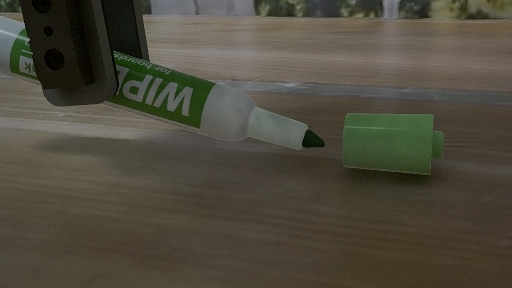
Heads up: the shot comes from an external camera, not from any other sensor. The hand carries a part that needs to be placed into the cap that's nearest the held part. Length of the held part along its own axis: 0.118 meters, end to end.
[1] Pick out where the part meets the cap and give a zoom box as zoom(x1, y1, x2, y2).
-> zoom(230, 70, 400, 240)
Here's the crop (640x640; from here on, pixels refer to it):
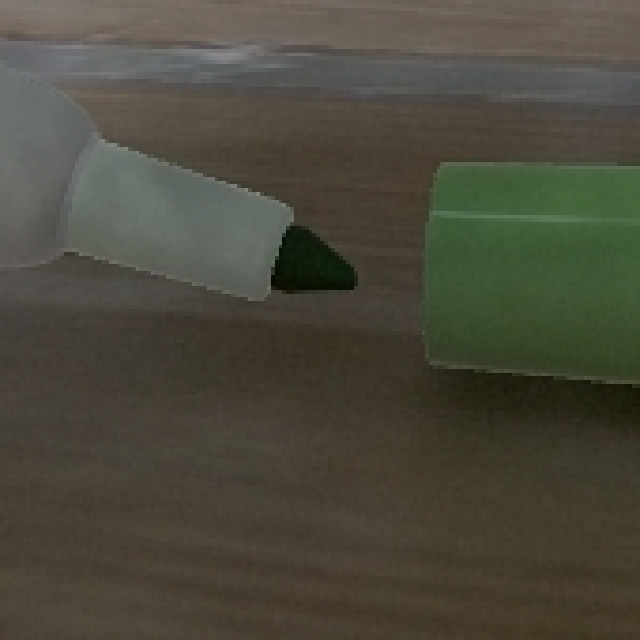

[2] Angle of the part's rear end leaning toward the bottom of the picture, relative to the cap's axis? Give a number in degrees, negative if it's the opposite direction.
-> -14

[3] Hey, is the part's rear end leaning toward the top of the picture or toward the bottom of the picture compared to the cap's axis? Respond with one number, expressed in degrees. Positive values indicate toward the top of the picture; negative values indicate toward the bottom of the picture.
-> 14

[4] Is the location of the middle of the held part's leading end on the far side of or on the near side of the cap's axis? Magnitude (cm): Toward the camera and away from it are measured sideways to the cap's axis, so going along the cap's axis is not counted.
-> Hard to tell from this view: probably between 0.30 cm to the near side and 0.80 cm to the far side. A closer look or another angle would help.

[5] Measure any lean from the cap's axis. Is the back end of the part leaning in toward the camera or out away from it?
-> toward

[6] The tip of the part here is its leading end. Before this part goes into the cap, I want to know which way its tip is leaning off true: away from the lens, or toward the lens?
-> Away from the lens

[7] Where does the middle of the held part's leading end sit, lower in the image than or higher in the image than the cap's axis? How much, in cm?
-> lower, 0.17 cm

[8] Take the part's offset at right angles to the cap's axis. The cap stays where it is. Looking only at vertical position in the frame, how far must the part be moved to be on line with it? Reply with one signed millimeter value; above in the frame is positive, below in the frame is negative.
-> +1.7 mm
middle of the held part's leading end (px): [358, 281]
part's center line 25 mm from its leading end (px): [56, 189]
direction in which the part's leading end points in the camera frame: [0.94, 0.29, -0.17]
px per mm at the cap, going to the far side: 1.6
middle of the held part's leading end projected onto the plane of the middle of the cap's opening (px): [436, 285]
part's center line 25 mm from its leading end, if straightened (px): [49, 263]
